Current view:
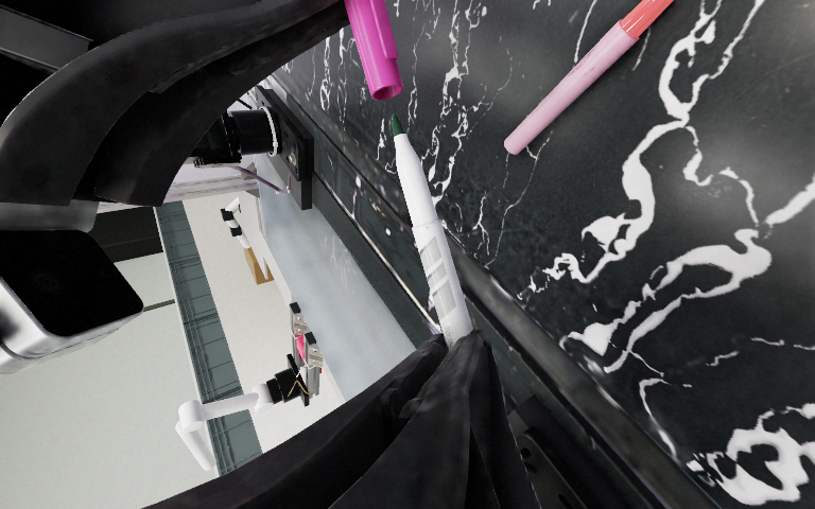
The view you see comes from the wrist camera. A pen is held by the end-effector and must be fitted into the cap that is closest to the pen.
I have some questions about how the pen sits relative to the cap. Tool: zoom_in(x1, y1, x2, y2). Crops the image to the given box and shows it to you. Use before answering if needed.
zoom_in(290, 50, 460, 220)
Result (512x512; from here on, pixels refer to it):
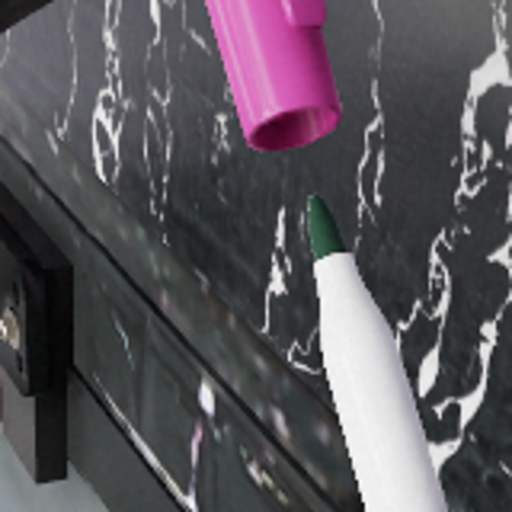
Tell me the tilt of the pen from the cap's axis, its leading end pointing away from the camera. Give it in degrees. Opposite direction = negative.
-1
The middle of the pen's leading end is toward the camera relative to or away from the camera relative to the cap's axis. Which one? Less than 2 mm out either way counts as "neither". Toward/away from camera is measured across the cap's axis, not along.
Toward
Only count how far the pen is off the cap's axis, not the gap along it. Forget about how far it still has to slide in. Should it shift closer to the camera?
No
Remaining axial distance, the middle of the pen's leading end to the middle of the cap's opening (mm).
8 mm
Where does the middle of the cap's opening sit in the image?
(294,129)
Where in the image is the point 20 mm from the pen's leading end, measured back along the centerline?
(368,380)
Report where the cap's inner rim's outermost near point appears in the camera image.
(290,112)
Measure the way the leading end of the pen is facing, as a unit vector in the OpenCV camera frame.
[-0.29, -0.95, -0.10]
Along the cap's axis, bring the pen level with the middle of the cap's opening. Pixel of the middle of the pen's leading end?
(291,117)
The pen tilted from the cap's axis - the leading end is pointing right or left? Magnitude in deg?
1° left
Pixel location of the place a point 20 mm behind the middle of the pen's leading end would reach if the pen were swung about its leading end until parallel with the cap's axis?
(363,381)
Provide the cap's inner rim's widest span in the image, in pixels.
85
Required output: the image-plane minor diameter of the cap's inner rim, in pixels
33
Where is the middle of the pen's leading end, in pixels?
(313,195)
